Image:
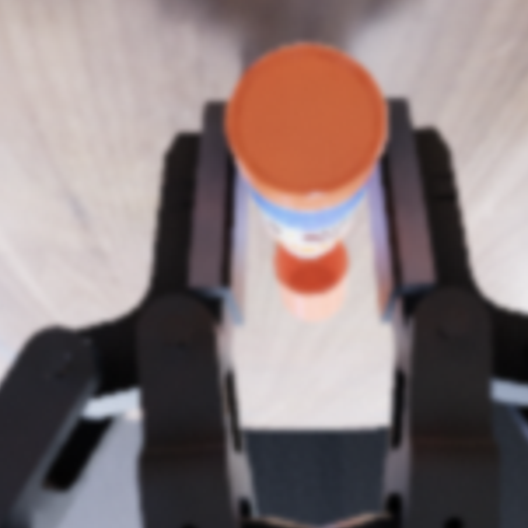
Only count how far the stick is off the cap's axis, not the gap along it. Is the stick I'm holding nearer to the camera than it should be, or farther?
It's farther than it should be.
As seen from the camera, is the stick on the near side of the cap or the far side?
far
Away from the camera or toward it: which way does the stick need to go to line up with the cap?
toward
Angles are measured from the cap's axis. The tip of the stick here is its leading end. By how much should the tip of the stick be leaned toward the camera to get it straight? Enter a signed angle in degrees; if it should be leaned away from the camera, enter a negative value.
14°
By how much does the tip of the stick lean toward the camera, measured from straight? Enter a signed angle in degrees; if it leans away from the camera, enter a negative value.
-14°
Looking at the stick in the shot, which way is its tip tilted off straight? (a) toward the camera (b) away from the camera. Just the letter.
b
